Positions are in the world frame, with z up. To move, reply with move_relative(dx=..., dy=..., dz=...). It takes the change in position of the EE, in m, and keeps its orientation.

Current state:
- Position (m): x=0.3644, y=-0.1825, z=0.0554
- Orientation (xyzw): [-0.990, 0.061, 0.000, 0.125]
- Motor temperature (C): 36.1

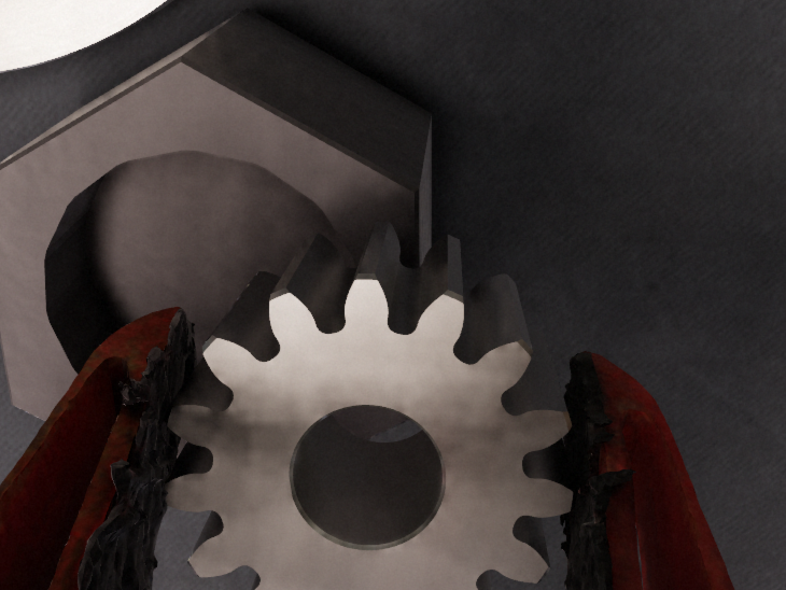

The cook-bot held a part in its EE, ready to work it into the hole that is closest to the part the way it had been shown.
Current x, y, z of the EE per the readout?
x=0.3644, y=-0.1825, z=0.0554
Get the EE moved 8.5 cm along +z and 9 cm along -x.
move_relative(dx=-0.0900, dy=0.0000, dz=0.0850)
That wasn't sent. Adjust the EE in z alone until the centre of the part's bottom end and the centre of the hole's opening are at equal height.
move_relative(dx=0.0000, dy=0.0000, dz=-0.0126)
